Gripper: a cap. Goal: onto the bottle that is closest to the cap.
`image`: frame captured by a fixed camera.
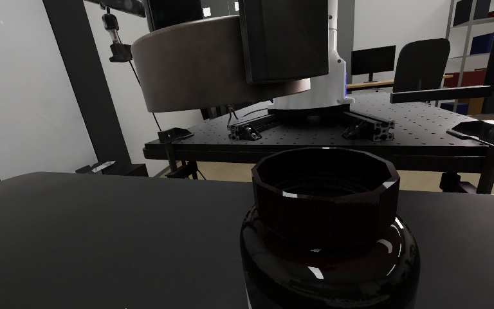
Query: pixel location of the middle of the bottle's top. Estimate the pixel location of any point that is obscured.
(317, 165)
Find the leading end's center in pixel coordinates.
(230, 99)
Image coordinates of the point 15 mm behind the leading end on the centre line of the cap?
(223, 52)
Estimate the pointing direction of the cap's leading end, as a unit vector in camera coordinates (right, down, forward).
[0.13, 0.94, 0.31]
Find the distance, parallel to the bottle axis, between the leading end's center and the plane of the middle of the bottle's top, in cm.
2.63 cm
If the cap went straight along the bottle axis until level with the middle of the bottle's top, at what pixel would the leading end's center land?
(239, 168)
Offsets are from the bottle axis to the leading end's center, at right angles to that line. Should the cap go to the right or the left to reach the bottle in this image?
The right
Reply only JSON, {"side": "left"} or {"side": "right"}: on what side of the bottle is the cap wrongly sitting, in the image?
{"side": "left"}
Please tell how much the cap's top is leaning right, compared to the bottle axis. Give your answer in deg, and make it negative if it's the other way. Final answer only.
-1
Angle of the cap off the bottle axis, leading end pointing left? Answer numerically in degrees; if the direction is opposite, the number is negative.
-1
